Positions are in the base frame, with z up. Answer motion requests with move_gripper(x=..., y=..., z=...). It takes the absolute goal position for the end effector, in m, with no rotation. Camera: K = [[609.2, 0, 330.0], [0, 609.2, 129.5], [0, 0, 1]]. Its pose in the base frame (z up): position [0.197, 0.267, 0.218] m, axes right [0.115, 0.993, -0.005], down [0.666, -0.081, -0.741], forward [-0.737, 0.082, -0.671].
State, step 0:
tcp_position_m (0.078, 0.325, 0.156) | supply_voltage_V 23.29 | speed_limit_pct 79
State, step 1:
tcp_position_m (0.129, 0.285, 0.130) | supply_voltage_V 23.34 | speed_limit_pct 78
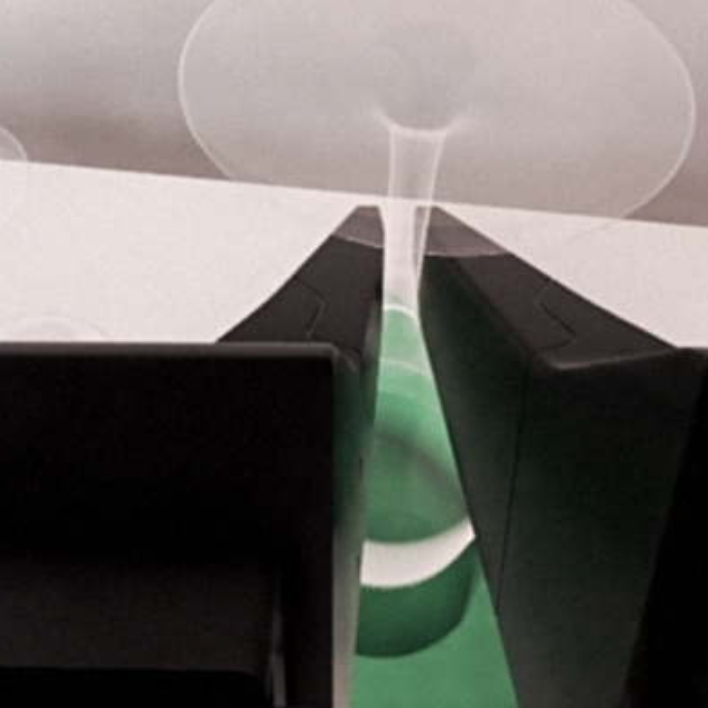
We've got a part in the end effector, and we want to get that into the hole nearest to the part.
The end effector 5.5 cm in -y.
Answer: move_gripper(x=0.129, y=0.230, z=0.130)
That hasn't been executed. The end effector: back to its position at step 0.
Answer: move_gripper(x=0.078, y=0.325, z=0.156)
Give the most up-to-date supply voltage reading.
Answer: 23.34 V
